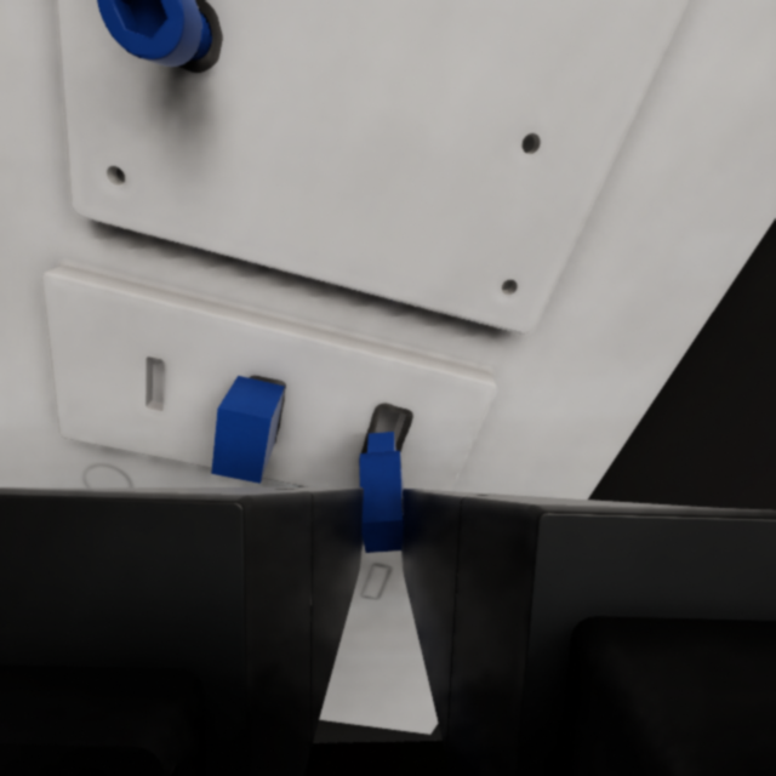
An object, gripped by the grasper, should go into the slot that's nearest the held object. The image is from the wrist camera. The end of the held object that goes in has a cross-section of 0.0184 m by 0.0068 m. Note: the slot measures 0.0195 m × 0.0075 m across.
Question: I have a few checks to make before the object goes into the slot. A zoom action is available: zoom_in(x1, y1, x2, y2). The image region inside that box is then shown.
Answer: zoom_in(320, 360, 510, 550)
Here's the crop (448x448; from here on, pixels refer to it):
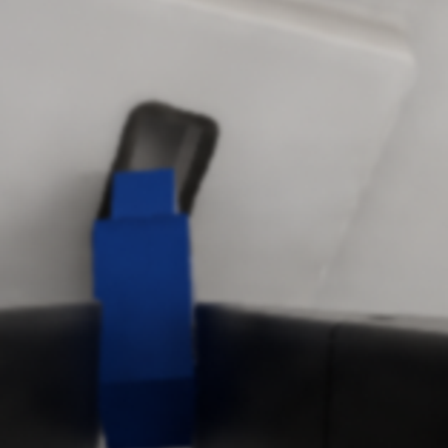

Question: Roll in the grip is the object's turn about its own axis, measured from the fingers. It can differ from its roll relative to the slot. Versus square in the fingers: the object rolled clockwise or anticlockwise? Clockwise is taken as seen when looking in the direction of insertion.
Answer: anticlockwise

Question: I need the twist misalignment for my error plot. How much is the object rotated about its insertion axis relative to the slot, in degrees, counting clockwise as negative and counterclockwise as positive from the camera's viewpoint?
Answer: 21°

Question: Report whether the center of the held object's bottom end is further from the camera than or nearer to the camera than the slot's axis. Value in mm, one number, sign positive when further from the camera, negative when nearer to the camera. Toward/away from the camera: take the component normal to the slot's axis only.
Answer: 1

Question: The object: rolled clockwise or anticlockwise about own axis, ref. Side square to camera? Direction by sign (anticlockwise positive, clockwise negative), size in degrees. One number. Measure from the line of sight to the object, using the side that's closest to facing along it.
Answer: 7

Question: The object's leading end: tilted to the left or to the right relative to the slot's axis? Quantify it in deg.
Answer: 0 degrees

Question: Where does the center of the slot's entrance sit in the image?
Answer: (154, 185)

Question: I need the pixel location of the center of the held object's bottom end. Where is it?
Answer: (152, 234)

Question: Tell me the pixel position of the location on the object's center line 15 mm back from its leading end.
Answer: (150, 328)

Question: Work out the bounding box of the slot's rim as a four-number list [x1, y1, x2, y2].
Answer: [105, 114, 205, 251]

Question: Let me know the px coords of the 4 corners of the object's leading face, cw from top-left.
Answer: (113, 173), (173, 168), (187, 291), (132, 295)

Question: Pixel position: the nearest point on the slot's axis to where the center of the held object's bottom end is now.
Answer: (153, 230)

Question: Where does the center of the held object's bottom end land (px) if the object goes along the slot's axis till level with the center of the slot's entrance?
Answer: (152, 189)
